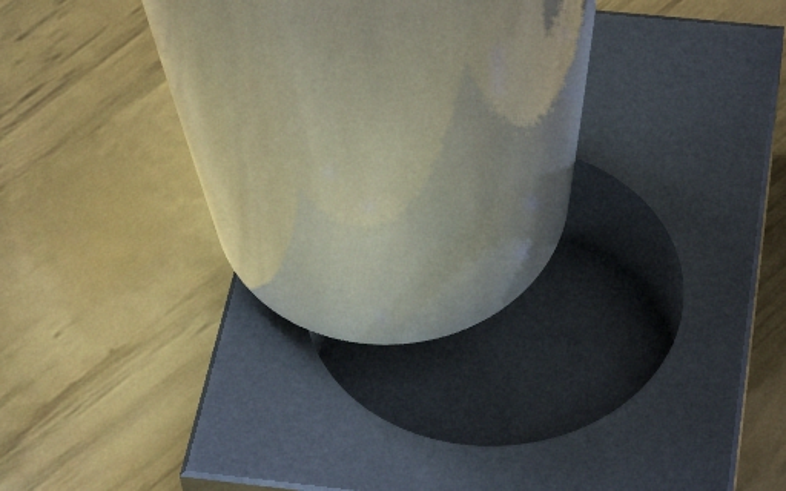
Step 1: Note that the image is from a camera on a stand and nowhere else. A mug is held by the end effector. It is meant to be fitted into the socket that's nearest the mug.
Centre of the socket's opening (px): (493, 288)
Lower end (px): (391, 196)
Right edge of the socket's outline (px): (683, 276)
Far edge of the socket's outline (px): (482, 144)
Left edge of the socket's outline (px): (303, 300)
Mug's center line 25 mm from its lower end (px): (384, 121)
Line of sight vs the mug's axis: 34°
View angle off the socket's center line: 38°
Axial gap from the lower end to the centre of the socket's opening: 11 mm
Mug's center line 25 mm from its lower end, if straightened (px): (383, 110)
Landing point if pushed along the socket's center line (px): (394, 232)

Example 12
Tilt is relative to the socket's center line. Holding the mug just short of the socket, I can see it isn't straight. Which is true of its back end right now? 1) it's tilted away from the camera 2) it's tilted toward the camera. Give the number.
2

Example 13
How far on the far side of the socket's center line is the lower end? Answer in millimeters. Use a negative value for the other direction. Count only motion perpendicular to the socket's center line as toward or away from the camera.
15

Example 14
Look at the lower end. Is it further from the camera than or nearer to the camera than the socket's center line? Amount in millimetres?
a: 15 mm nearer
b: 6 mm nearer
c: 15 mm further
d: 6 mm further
c

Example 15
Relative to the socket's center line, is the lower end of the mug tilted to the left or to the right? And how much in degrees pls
0°
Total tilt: 6°
